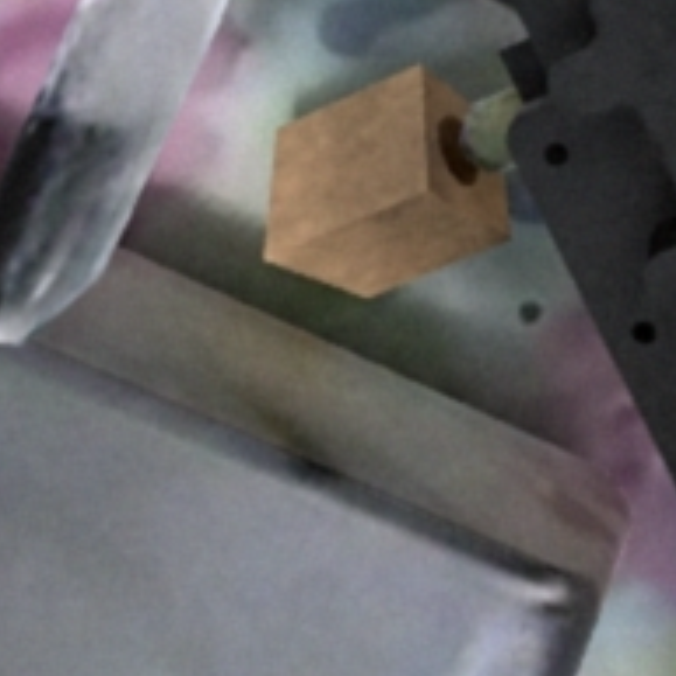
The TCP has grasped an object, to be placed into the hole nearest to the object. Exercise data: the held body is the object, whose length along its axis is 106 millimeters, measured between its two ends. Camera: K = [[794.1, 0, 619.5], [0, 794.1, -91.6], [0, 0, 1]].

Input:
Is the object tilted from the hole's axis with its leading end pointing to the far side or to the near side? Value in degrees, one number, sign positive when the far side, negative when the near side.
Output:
-1
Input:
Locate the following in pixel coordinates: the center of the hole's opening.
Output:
(458, 149)
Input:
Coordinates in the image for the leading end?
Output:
(467, 146)
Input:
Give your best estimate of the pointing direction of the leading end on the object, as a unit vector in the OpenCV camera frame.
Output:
[-0.90, 0.42, 0.14]
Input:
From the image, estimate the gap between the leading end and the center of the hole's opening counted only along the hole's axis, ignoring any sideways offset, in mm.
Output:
2.9 mm
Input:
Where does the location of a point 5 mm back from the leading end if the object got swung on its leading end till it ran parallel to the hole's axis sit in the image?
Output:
(486, 138)
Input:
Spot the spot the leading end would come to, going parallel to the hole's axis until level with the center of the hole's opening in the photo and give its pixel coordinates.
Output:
(455, 151)
